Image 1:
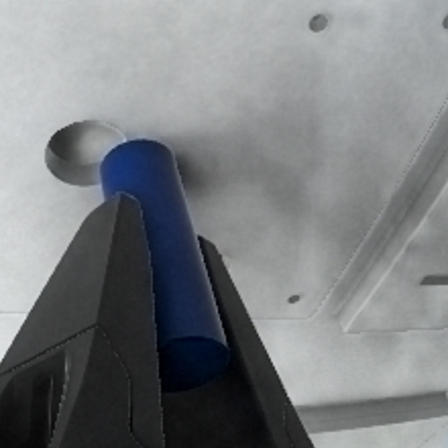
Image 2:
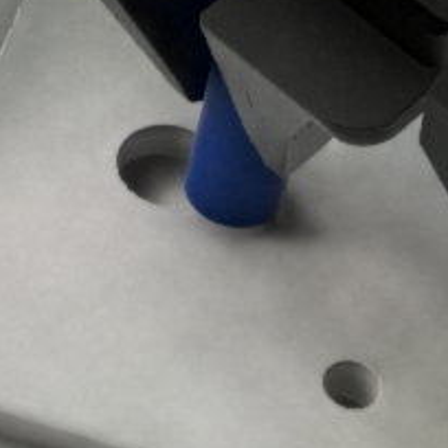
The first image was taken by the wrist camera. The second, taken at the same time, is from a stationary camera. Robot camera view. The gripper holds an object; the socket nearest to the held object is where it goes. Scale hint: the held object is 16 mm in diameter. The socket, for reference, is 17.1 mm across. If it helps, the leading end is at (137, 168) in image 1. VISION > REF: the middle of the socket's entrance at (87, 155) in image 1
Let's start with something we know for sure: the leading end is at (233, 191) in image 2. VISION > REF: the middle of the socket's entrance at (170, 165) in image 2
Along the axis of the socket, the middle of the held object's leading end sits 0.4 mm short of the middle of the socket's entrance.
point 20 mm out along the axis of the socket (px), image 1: (95, 225)
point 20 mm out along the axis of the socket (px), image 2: (188, 82)
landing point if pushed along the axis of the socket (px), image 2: (233, 193)
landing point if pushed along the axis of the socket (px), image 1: (137, 167)
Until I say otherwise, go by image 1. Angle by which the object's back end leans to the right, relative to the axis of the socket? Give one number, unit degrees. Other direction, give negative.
1
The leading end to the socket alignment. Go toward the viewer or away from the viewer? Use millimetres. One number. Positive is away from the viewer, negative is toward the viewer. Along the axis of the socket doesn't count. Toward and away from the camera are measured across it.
-5.1
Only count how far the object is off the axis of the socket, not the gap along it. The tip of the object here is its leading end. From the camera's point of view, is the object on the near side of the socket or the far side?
The far side.
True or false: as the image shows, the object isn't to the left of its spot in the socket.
True
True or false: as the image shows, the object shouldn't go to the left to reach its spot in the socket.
False
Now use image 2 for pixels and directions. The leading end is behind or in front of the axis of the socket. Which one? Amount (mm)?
in front, 2.8 mm
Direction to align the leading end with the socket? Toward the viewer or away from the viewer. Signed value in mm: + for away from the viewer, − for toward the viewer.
2.8
